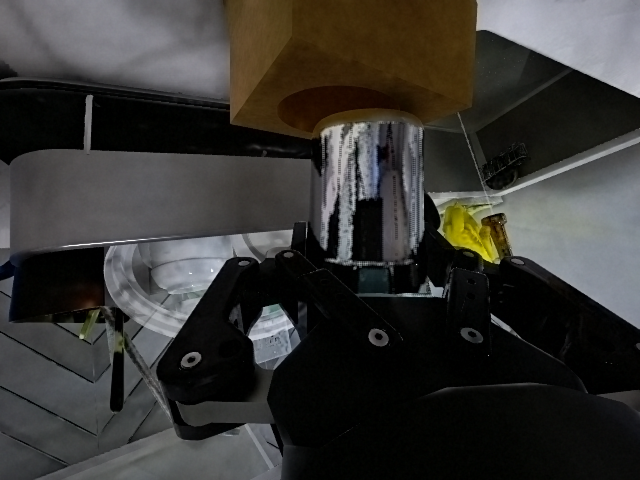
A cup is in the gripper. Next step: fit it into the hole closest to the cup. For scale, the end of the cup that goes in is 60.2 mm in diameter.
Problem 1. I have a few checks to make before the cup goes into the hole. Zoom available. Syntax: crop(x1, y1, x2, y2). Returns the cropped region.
crop(170, 0, 560, 390)
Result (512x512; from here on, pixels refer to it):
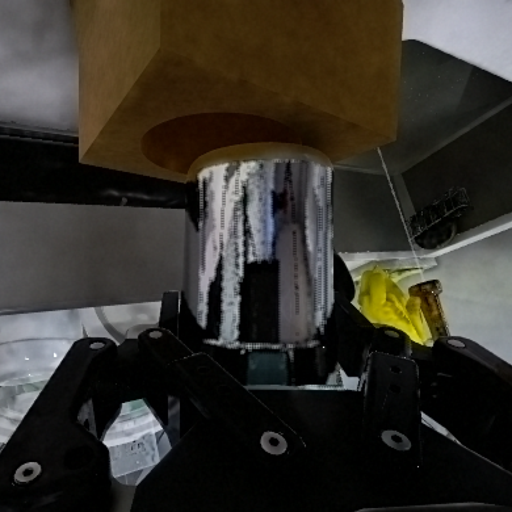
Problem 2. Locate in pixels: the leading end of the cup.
(258, 162)
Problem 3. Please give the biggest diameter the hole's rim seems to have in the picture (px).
161 px
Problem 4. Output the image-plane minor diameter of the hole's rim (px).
65 px
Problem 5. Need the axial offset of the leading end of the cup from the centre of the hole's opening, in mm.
5 mm
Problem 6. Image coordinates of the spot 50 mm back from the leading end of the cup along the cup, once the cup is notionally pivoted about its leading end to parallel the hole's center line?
(254, 286)
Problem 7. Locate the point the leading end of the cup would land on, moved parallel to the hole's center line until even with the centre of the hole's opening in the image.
(258, 150)
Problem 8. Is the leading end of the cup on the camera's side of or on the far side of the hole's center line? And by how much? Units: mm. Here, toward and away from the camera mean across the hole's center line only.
camera's side, 1 mm
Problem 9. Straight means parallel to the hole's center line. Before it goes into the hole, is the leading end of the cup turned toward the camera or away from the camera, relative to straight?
toward
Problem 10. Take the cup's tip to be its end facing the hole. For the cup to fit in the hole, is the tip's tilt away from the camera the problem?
No
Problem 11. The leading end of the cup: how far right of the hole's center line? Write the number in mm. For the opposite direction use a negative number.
16
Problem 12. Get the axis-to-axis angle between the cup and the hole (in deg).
4°
